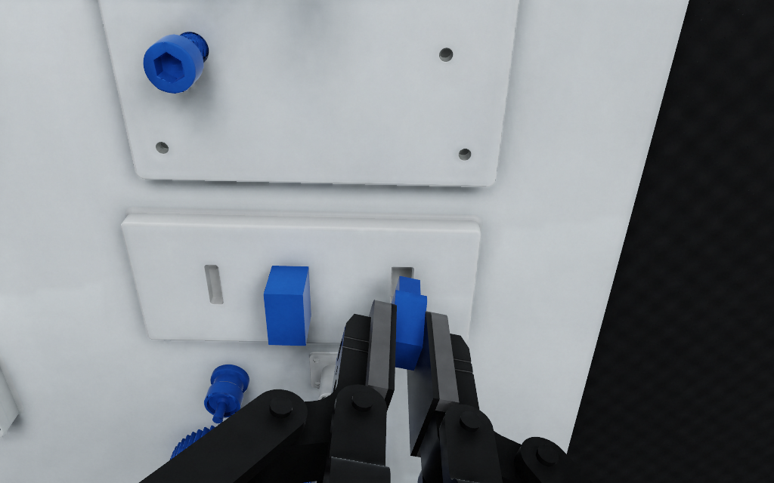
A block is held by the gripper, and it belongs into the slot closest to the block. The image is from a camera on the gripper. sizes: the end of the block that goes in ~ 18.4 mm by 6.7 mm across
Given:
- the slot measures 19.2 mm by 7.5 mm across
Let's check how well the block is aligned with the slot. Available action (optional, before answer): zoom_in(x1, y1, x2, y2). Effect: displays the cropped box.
zoom_in(290, 210, 470, 390)
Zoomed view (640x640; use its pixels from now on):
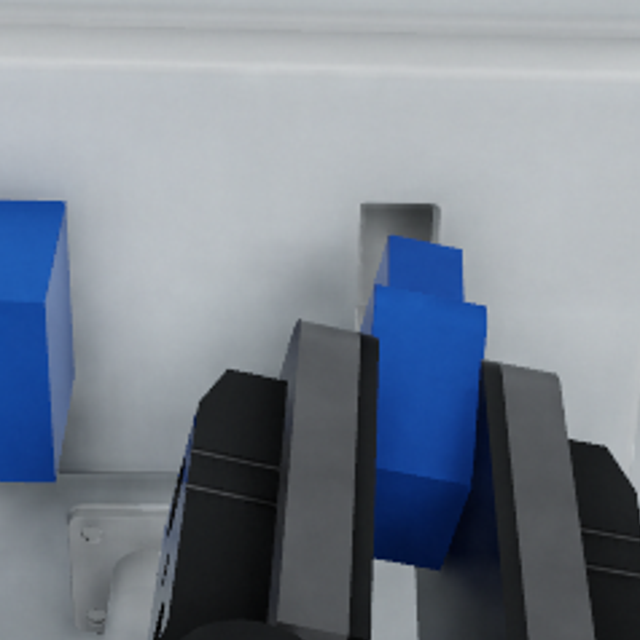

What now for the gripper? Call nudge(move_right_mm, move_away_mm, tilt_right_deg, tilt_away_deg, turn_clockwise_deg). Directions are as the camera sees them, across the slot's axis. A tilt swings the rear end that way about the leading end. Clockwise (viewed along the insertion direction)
nudge(-0.2, 5.0, 1, -1, -13)

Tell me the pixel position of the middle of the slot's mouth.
(397, 287)

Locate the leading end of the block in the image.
(400, 321)

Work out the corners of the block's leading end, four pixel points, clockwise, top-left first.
(388, 234), (462, 249), (411, 403), (341, 390)

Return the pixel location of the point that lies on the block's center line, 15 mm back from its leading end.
(401, 430)

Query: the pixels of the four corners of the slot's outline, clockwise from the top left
(359, 205), (438, 205), (433, 365), (358, 365)

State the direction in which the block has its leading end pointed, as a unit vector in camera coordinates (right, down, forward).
[0.02, -0.54, 0.84]

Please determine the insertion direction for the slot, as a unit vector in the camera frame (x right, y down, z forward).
[0.01, -0.53, 0.85]

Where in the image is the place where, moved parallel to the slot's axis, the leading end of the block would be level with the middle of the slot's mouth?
(398, 245)

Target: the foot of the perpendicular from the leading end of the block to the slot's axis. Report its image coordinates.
(399, 364)

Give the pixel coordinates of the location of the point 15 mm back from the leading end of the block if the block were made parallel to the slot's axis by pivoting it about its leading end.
(403, 429)
